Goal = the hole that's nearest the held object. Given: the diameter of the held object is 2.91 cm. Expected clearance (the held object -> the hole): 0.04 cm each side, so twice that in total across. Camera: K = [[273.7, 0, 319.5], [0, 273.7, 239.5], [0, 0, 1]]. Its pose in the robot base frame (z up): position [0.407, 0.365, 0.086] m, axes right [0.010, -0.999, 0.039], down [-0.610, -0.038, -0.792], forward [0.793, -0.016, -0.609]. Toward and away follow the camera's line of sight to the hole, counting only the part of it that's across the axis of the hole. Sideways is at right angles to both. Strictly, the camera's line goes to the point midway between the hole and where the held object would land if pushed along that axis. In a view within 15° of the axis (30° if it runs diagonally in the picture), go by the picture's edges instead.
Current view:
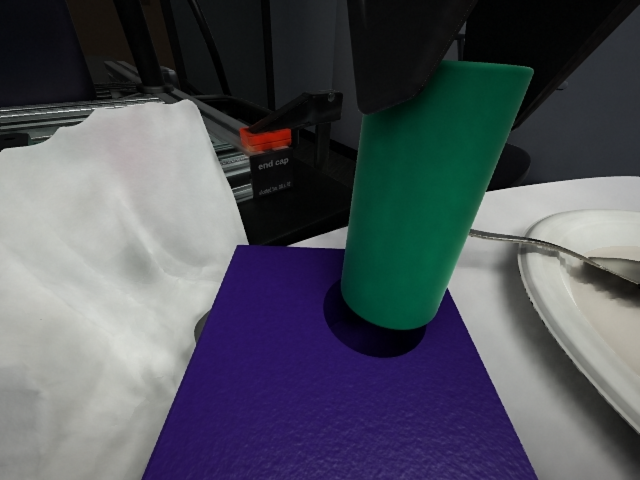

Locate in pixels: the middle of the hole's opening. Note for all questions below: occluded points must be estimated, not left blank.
(373, 308)
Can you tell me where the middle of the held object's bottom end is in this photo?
(387, 292)
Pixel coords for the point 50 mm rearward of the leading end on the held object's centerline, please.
(433, 112)
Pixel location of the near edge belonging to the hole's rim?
(361, 353)
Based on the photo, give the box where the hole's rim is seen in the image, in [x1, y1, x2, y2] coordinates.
[323, 272, 426, 357]
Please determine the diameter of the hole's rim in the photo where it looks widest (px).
106 px
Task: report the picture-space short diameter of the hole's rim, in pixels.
81 px
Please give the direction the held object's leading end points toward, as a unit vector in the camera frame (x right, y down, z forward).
[-0.06, 0.85, 0.53]
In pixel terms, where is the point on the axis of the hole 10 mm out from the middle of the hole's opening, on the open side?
(379, 285)
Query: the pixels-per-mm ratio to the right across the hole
3.5
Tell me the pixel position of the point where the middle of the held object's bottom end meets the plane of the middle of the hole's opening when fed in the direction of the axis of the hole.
(386, 295)
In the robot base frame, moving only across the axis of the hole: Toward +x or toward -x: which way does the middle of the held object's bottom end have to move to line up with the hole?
-x
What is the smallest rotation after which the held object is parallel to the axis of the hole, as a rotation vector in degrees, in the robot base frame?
[-1, -6, 0]
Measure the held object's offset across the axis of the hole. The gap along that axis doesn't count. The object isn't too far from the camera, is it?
Yes, it is.
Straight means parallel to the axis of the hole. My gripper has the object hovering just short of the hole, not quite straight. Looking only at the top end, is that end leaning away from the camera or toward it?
Away from the camera.
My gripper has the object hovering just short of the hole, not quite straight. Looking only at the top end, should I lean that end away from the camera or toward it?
Toward the camera.
